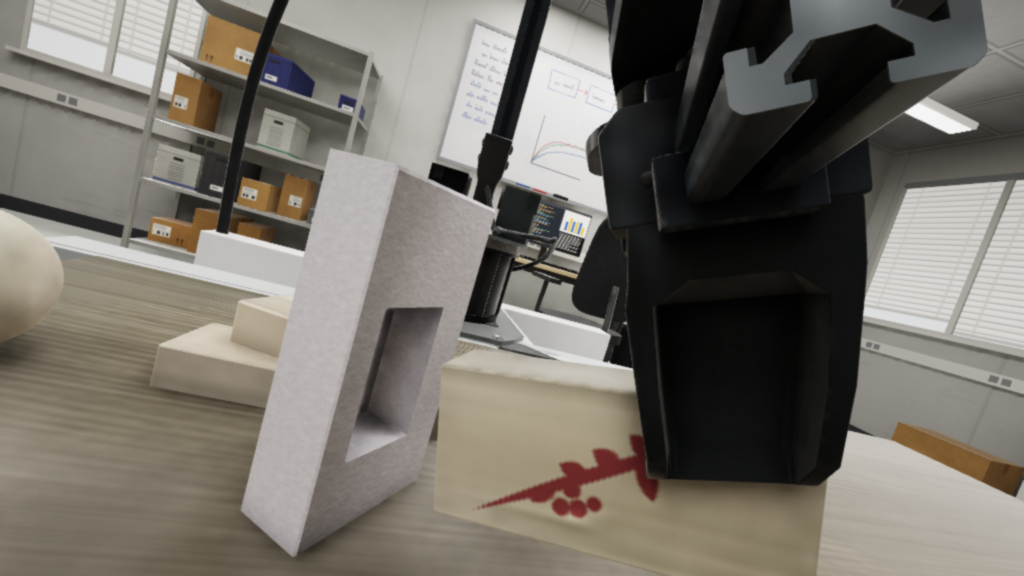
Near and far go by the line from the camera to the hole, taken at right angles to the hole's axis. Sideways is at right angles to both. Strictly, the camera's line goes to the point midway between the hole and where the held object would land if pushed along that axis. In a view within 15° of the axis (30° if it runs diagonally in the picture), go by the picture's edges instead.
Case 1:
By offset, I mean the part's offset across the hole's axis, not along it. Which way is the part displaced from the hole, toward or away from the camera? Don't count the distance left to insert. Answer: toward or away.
toward
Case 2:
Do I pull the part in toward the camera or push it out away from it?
Push it out away from the camera, 1.5 mm.
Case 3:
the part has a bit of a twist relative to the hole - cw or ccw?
ccw
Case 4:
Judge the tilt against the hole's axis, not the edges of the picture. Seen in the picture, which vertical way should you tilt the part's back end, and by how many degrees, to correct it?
Down, 15°
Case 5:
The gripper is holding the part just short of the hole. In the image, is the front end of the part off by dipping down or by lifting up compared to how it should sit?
down
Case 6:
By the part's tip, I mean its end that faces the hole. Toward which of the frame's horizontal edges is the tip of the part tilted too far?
Toward the bottom edge
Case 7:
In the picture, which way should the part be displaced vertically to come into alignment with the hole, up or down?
Up
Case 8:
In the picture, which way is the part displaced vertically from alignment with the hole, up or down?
Down
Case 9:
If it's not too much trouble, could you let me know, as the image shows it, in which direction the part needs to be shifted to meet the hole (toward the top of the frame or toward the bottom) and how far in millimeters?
Toward the top of the frame, 2.9 mm
